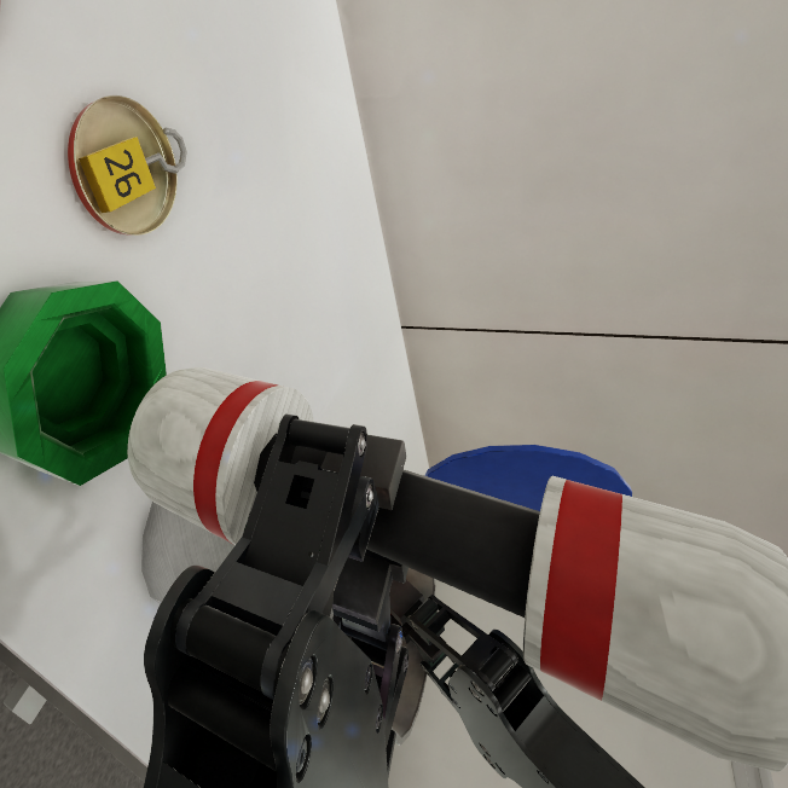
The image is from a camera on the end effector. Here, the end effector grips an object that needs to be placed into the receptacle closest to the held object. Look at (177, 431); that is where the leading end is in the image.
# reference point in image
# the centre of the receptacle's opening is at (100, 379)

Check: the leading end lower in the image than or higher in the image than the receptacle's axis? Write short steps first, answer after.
Leading end at (177, 431), receptacle at (100, 379)
Gap along the axis ≈ 29.9 mm
Pushed straight in, it lands at (124, 419)
Its miss has a component of 34.5 px down in the image
Scale that way ≈ 2.5 px/mm
Offset = 34.5 / 2.5 = 13.8 mm
So: lower

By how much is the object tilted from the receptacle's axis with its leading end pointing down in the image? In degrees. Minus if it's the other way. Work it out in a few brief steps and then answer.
Leading end at (177, 431)
50 mm back along its center line: (286, 471)
If it were straight, that would be at (292, 456)
The difference has a component of 15.0 px down in the image
At about 3.23 px/mm, that's 15.0 / 3.23 = 4.6 mm
Its tail end leans asin(4.6 / 50) = 5° that way, so its leading end points up in the image
So: -5

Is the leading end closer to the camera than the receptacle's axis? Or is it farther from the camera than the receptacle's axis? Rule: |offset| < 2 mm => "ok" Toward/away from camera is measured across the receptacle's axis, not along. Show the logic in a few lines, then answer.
Leading end at (177, 431), receptacle at (100, 379)
Gap along the axis ≈ 29.9 mm
Pushed straight in, it lands at (124, 419)
Its miss has a component of 33.0 px farther from the camera
Scale that way ≈ 1.83 px/mm
Offset = 33.0 / 1.83 = 18.0 mm
So: farther

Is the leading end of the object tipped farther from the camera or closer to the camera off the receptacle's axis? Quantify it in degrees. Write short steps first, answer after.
If it were straight, the object would be seen about 50° from end-on
It's seen about 48° from end-on
Its tail end leans 50 - 48 = 2° closer to the camera, so its leading end points farther from the camera
So: farther, 2°
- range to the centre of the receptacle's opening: 20.1 cm
